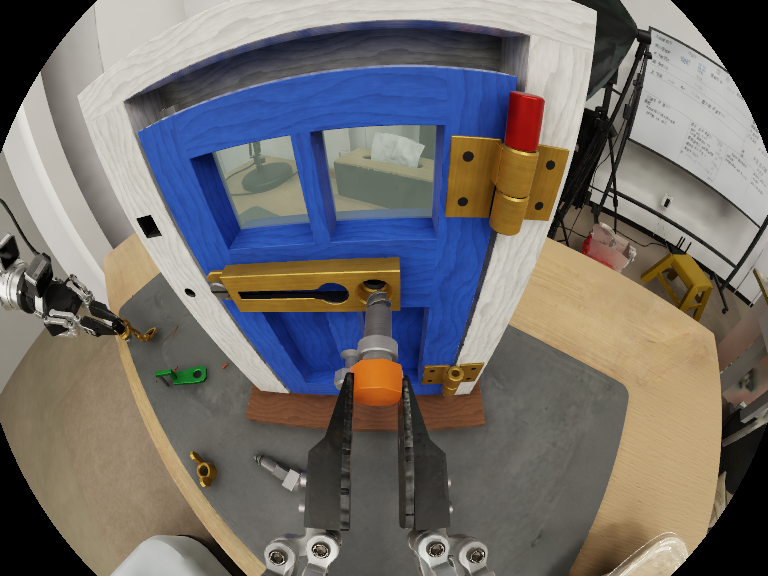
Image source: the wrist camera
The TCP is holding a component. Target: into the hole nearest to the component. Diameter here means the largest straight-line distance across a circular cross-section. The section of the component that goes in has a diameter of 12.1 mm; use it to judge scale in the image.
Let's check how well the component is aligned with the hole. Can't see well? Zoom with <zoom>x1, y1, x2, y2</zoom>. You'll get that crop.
<zoom>330, 250, 460, 380</zoom>
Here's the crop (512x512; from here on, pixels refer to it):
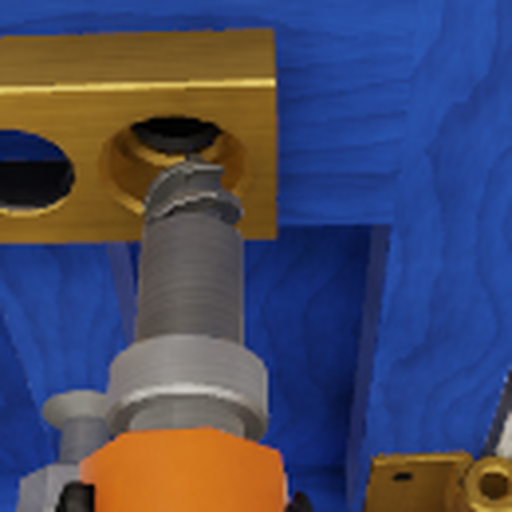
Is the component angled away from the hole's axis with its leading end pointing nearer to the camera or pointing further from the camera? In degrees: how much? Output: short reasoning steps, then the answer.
Leading end at (194, 158)
30 mm back along its center line: (188, 363)
If it were straight, that would be at (189, 363)
The difference has a component of 0.0 px further from the camera
At about 4.8 px/mm, that's 0.0 / 4.8 = 0.0 mm
Its rear end leans asin(0.0 / 30) = 0° that way
=> 0°
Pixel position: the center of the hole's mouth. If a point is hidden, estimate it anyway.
(174, 167)
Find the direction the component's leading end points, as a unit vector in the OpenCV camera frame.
[0.01, -0.74, 0.68]
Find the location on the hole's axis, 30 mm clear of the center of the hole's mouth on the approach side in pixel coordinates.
(166, 371)
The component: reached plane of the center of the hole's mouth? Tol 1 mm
yes
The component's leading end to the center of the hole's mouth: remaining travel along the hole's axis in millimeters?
0.4 mm
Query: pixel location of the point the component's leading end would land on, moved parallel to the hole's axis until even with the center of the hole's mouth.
(194, 155)
